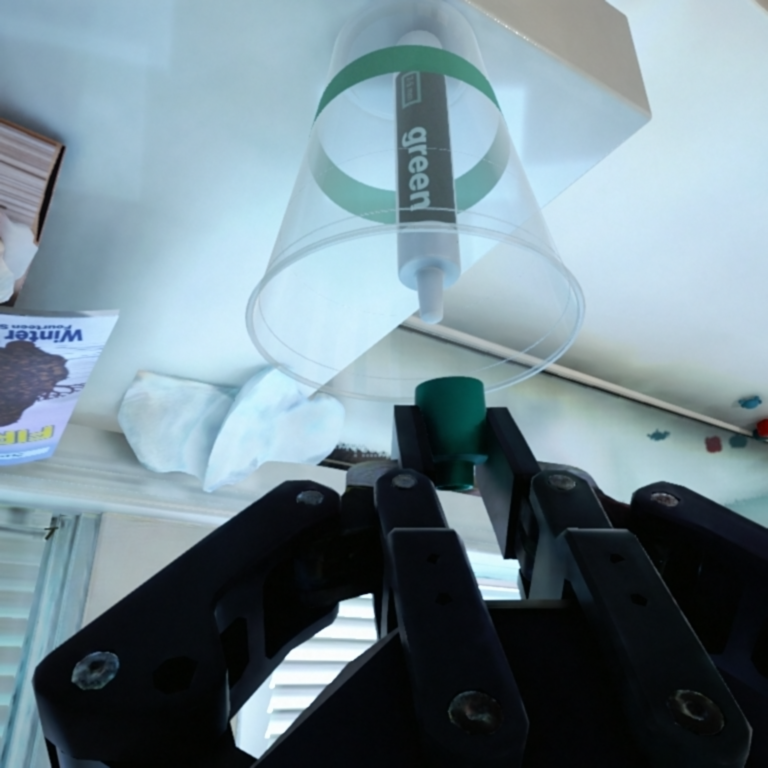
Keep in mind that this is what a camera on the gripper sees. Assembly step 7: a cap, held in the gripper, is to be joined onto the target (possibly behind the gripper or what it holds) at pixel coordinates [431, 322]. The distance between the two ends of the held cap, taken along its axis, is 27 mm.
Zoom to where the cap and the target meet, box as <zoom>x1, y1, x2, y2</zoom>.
<zoom>350, 290, 590, 530</zoom>
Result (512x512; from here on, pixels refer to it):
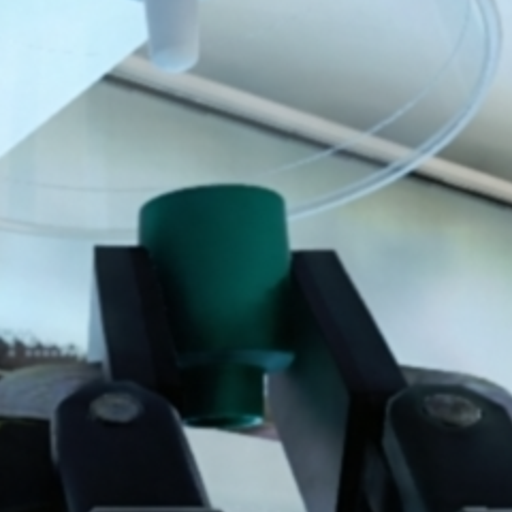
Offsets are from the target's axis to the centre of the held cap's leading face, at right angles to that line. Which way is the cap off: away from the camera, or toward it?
away
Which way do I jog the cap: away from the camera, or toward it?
toward
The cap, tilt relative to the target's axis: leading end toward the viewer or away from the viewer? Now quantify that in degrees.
7° toward
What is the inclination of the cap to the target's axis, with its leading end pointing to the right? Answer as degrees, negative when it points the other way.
+1
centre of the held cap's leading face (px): [210, 203]
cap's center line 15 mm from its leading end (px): [215, 321]
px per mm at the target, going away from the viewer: 4.1
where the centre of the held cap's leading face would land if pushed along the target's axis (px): [204, 84]
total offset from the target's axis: 5.6 mm
